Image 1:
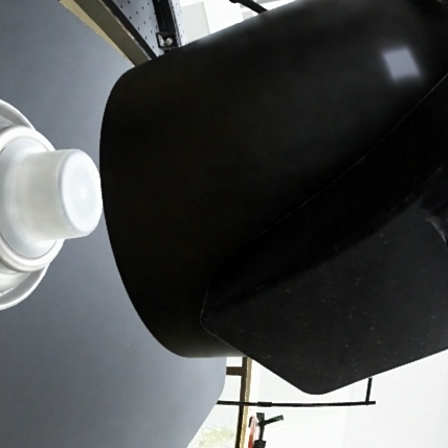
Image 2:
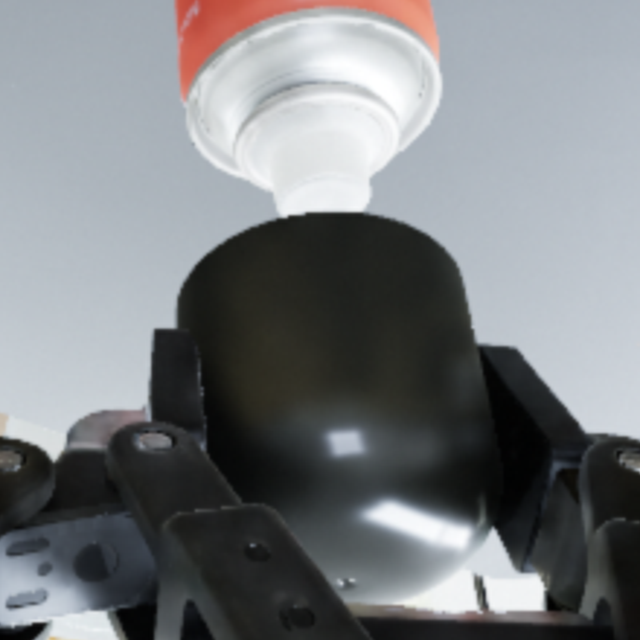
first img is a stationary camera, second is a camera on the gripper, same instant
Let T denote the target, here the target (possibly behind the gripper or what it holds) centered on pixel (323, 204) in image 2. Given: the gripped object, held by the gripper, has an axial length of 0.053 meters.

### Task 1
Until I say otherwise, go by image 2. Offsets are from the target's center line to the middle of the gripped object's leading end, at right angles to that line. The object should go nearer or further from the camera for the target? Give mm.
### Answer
Nearer, 2.9 mm.
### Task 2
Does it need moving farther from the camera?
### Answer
No.
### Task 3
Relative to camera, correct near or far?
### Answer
Near
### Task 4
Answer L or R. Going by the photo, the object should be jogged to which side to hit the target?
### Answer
R
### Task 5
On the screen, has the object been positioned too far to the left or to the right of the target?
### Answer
It has been positioned too far to the left.
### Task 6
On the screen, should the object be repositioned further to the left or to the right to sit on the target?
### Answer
It should be repositioned further to the right.
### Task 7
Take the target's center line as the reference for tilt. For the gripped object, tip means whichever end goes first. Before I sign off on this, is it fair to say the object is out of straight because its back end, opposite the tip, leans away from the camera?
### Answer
No
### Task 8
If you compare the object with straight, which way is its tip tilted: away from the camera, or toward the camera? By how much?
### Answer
Away from the camera, 12.2 degrees
